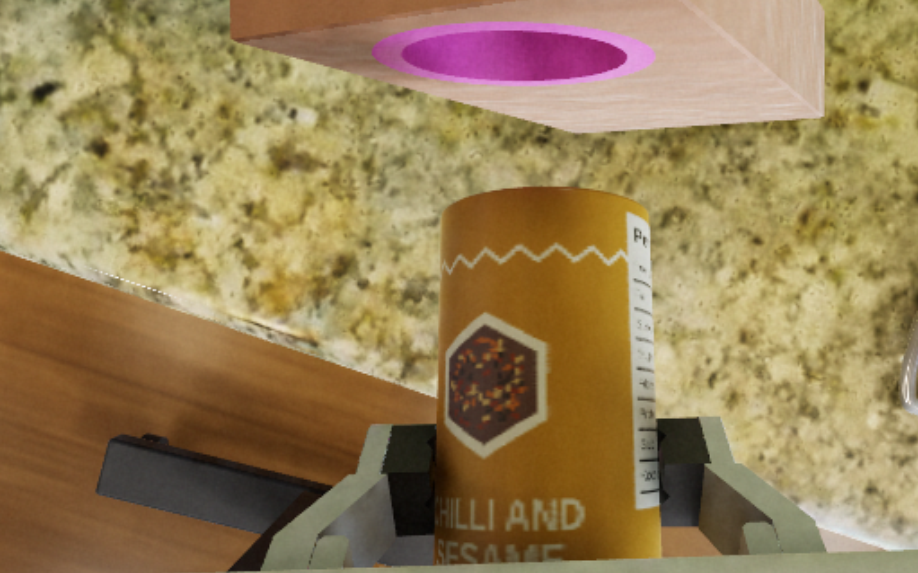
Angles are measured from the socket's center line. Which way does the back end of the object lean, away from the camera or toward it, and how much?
Toward the camera, 15 degrees.

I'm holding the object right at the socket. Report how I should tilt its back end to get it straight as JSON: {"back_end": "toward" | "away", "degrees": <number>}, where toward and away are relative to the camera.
{"back_end": "away", "degrees": 15}

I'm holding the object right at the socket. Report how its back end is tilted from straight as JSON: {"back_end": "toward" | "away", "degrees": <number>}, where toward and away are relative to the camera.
{"back_end": "toward", "degrees": 15}

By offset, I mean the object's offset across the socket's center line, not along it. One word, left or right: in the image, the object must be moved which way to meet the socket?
left

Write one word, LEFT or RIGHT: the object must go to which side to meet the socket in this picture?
LEFT
